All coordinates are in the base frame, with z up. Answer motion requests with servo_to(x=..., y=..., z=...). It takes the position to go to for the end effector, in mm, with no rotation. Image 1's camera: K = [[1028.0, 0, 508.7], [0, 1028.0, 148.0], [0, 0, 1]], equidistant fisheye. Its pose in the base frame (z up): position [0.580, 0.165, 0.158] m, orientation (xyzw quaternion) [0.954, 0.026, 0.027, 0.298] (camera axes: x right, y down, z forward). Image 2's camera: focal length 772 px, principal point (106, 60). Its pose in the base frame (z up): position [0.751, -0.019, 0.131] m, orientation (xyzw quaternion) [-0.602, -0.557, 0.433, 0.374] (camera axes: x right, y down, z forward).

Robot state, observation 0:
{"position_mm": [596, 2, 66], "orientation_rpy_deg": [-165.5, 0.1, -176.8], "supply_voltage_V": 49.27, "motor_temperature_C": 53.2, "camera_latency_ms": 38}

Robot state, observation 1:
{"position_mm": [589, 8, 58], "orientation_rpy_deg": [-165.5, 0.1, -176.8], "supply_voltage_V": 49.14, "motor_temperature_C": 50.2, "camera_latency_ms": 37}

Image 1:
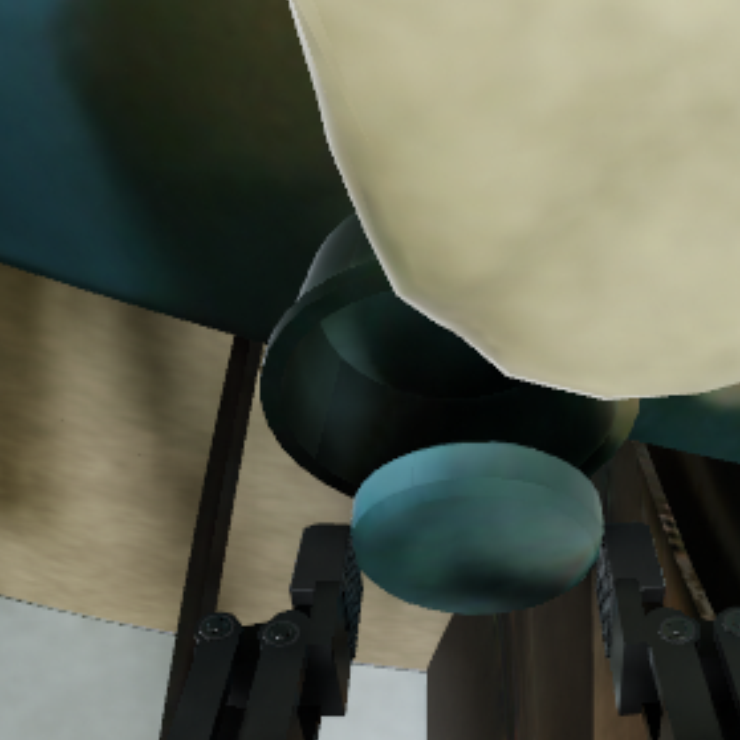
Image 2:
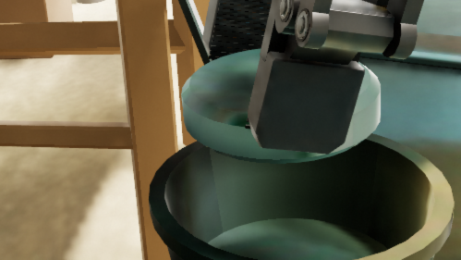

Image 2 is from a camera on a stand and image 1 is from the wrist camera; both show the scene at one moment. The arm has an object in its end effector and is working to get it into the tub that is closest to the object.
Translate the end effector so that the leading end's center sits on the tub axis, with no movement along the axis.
servo_to(x=584, y=12, z=58)
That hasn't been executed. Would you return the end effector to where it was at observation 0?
servo_to(x=596, y=2, z=66)
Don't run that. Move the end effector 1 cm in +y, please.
servo_to(x=589, y=18, z=58)
